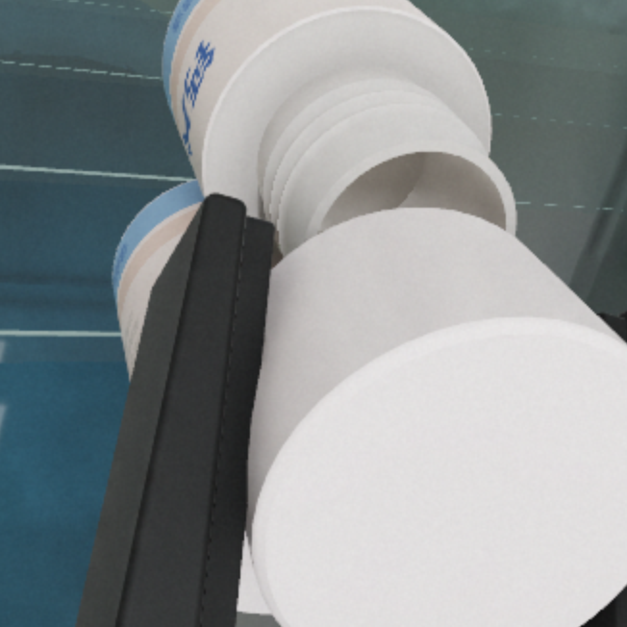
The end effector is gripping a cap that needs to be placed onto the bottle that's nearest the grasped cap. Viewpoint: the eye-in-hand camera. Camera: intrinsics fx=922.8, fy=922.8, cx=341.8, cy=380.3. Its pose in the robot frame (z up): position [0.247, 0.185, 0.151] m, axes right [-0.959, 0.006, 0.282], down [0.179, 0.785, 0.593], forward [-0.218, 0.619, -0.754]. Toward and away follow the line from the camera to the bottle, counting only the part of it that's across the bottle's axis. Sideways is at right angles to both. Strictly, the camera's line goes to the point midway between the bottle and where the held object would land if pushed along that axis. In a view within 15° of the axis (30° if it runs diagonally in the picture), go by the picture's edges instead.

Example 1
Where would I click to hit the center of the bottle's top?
(411, 247)
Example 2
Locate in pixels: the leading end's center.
(396, 377)
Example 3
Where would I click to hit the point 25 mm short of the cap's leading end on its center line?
(472, 514)
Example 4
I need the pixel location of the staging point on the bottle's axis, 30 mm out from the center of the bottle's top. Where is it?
(524, 408)
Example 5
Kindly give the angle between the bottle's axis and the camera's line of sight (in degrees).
36°
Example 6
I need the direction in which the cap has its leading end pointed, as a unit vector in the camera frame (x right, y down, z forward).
[-0.23, -0.50, 0.84]
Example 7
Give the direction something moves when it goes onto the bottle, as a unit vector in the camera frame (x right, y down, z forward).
[-0.28, -0.59, 0.75]
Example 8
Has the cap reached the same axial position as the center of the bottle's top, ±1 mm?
No
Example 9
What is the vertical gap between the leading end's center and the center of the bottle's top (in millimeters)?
9.6 mm
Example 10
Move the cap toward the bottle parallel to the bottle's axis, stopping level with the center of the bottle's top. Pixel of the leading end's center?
(370, 330)
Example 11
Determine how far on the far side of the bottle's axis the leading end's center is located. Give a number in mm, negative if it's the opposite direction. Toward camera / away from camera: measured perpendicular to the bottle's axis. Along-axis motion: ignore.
7.2
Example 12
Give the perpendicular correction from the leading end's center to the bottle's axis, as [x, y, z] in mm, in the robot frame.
[-4.8, -10.6, 0.0]
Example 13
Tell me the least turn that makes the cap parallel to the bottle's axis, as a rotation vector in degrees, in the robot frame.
[-7, -3, 0]
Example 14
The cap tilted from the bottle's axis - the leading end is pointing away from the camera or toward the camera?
Away
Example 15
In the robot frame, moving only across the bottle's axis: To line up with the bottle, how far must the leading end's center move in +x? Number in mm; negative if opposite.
-4.8
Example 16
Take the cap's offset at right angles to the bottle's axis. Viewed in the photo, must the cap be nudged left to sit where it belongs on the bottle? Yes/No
No
